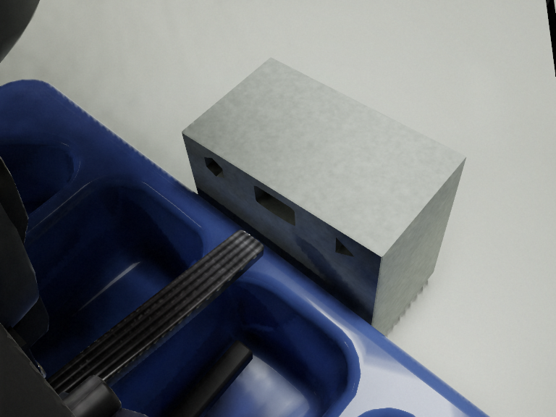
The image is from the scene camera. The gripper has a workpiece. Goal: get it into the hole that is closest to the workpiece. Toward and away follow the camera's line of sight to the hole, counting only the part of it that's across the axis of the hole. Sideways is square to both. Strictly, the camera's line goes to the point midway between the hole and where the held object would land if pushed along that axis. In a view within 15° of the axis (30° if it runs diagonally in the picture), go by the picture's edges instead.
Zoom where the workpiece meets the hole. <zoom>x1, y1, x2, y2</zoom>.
<zoom>160, 160, 400, 400</zoom>
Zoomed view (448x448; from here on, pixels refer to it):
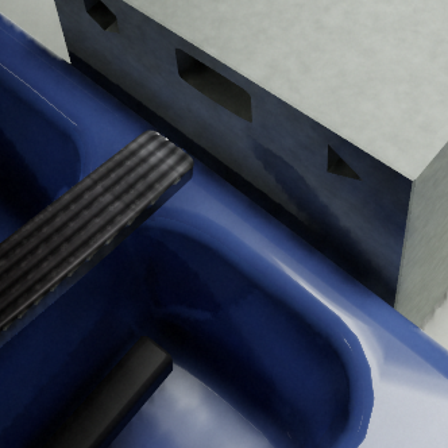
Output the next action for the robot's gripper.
Tilt the workpiece's back end 5 degrees to the right and 7 degrees away from the viewer, pivoting on its leading end. Shift the workpiece 3.2 mm to the left. Then guide it straight in.
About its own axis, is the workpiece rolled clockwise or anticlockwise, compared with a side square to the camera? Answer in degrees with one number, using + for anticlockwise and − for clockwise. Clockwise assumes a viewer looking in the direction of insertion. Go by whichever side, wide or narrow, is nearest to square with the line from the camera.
28
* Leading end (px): [173, 150]
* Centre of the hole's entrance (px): [213, 85]
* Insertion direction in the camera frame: [0.64, -0.64, 0.43]
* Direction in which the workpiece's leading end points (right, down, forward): [0.66, -0.53, 0.53]
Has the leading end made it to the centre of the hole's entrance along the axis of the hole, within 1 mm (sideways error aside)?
No
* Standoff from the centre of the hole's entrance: 15.0 mm
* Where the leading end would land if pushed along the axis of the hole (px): [226, 97]
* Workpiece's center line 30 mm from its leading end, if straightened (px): [56, 269]
